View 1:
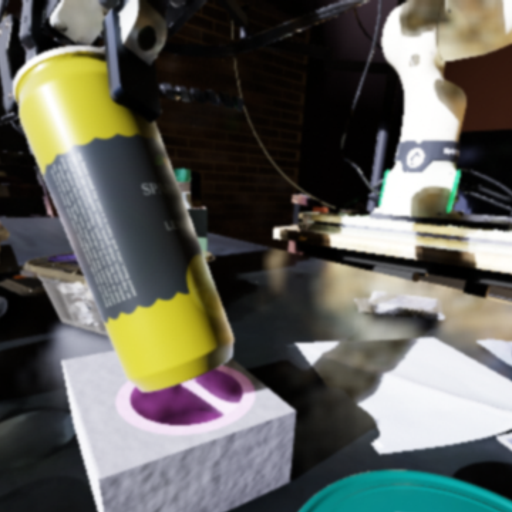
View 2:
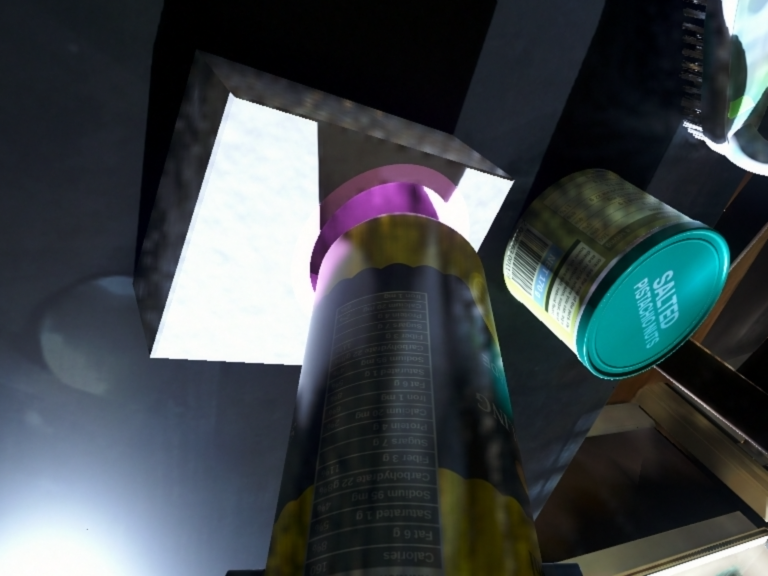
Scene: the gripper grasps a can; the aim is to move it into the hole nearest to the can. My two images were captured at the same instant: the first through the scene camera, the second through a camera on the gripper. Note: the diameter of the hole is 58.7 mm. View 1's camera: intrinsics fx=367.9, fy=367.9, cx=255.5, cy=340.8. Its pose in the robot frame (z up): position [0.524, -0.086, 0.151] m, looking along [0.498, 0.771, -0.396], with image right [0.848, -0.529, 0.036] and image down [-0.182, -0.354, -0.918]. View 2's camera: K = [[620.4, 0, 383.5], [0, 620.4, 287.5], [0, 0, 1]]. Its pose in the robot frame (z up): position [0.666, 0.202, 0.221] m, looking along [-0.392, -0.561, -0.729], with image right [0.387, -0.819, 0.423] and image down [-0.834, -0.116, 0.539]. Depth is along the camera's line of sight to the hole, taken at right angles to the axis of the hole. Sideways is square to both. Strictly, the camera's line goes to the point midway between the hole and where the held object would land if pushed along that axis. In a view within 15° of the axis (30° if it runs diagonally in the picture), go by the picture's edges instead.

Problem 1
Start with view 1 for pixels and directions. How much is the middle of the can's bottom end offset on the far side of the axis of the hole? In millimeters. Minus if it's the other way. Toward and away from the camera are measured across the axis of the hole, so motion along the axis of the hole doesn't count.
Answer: -0.6

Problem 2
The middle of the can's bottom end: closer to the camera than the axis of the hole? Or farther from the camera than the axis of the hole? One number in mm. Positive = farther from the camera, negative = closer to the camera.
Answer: -0.6

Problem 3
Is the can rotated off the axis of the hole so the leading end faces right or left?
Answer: Right

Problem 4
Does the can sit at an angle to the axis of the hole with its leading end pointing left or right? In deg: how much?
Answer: Right, 18.1°

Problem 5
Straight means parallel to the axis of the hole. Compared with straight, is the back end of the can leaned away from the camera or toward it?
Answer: Away from the camera

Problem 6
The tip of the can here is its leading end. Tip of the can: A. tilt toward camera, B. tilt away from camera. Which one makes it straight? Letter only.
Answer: B
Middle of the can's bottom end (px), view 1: (187, 372)
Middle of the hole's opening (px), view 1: (187, 392)
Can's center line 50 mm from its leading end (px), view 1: (152, 280)
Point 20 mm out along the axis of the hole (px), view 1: (186, 358)
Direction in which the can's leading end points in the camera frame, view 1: [0.33, 0.93, 0.14]
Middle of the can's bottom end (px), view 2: (401, 272)
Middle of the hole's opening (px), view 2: (385, 255)
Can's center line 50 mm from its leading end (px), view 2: (402, 369)
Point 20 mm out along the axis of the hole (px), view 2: (409, 284)
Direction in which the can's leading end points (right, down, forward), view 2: [0.02, -0.59, 0.81]
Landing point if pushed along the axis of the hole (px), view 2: (386, 255)
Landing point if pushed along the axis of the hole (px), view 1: (188, 392)

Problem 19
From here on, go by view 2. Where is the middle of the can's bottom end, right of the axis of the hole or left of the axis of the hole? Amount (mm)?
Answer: Right, 0.5 mm

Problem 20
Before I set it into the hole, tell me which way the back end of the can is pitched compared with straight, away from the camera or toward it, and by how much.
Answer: Toward the camera by 15.1°

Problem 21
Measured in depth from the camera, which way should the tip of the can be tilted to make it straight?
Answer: Toward the camera
